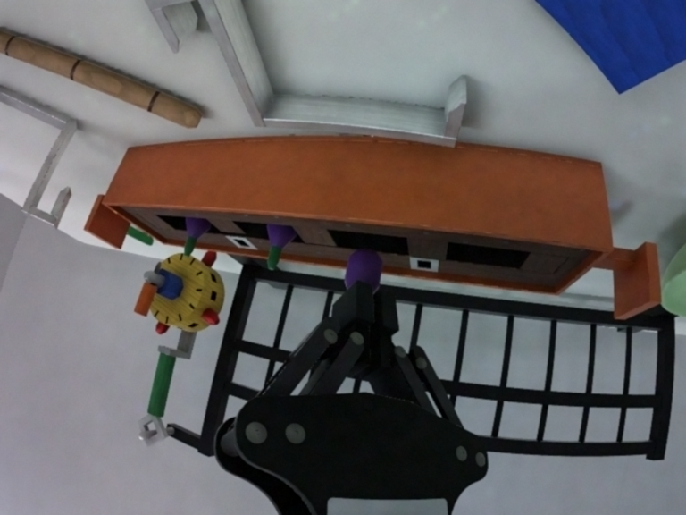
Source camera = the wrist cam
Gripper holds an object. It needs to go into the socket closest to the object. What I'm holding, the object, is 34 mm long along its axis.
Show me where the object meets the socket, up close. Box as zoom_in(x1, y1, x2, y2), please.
zoom_in(310, 190, 450, 330)
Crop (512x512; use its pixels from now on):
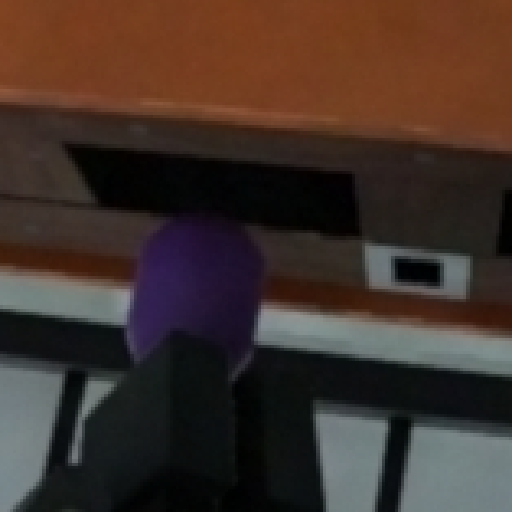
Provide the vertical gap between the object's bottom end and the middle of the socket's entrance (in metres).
0.0064 m
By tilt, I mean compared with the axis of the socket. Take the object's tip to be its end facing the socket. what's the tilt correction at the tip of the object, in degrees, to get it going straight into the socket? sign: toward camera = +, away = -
+7°
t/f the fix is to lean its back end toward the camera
false
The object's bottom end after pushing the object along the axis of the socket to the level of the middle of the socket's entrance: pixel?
(219, 184)
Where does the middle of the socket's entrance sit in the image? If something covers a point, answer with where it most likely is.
(213, 193)
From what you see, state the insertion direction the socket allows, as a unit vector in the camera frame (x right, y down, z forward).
[0.20, -0.93, 0.32]
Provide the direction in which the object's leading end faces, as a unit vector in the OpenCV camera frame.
[0.20, -0.88, 0.43]
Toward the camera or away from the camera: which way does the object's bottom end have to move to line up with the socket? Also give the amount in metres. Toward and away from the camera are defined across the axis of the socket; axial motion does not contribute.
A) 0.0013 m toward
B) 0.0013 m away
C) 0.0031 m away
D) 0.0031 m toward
C
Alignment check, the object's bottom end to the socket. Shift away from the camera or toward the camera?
Away
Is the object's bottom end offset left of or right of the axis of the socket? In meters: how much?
Right, 0.0004 m
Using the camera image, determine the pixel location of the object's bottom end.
(209, 233)
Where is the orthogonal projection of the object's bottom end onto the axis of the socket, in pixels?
(204, 241)
